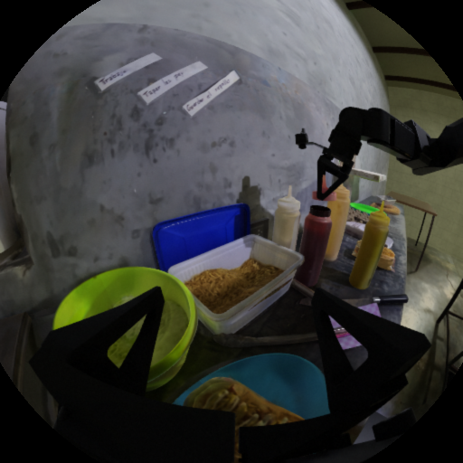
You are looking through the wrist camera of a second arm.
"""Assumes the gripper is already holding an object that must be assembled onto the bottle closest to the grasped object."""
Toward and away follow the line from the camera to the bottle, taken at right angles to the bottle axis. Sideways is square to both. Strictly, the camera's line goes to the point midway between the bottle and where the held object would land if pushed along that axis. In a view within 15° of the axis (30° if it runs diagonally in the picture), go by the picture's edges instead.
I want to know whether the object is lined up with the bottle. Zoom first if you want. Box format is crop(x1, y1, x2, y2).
crop(280, 150, 380, 250)
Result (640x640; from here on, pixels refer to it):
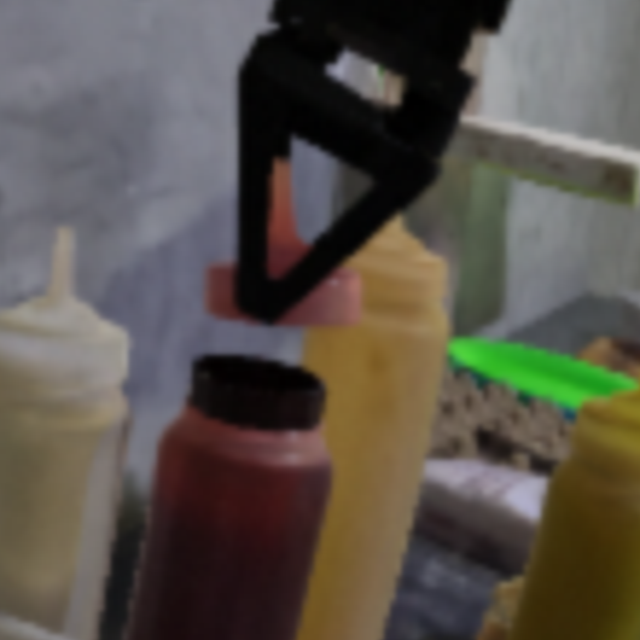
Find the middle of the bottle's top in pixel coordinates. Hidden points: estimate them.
(258, 372)
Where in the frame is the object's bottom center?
(282, 316)
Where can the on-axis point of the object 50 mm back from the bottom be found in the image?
(283, 171)
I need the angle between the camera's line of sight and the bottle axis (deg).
76.0 deg
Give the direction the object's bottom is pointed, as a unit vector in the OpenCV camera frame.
[0.08, 0.95, 0.31]
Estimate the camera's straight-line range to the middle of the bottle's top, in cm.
42.9 cm
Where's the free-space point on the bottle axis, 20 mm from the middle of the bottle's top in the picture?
(266, 317)
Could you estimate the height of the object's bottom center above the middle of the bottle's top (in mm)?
21.4 mm
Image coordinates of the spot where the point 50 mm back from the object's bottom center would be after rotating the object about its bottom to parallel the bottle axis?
(299, 173)
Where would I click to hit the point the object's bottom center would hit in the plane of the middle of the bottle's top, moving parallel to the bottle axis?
(274, 376)
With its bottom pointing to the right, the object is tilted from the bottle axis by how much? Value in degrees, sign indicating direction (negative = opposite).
6.4
